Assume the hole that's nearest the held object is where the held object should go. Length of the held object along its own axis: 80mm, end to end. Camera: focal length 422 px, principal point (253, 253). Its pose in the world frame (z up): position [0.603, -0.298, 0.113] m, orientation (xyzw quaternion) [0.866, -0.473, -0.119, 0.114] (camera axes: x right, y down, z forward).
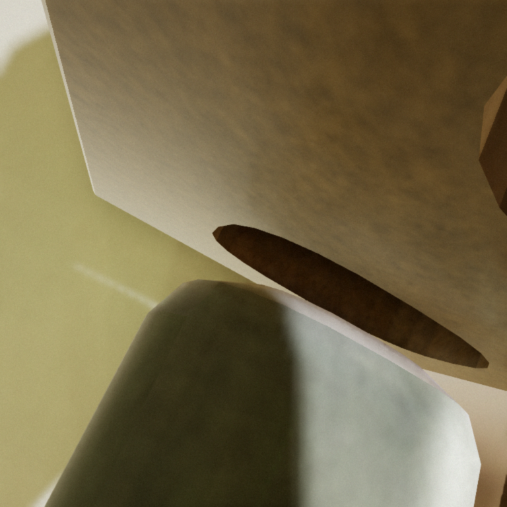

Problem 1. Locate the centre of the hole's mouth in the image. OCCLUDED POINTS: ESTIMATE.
(345, 301)
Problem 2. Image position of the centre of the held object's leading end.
(327, 336)
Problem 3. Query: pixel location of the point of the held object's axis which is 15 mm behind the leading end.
(288, 449)
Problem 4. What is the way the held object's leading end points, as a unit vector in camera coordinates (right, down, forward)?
[0.38, -0.85, 0.37]
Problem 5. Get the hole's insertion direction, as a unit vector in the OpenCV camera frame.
[0.44, -0.87, 0.21]
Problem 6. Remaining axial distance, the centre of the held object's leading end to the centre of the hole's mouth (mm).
7.1 mm
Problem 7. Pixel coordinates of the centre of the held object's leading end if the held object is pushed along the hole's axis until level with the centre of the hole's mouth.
(347, 290)
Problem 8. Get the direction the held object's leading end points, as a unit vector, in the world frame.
[0.75, 0.09, -0.65]
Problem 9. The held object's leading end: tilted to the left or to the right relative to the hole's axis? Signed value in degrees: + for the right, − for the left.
-4.4
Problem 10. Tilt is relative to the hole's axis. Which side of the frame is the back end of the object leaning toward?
Right
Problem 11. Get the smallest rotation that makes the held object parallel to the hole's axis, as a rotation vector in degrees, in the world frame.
[0, -10, -1]
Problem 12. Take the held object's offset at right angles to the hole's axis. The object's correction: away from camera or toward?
Away from the camera.
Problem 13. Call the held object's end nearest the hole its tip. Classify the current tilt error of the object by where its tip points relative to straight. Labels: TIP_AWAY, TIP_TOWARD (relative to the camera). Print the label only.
TIP_AWAY
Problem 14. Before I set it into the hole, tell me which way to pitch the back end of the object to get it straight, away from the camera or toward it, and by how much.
Away from the camera by 8.9°
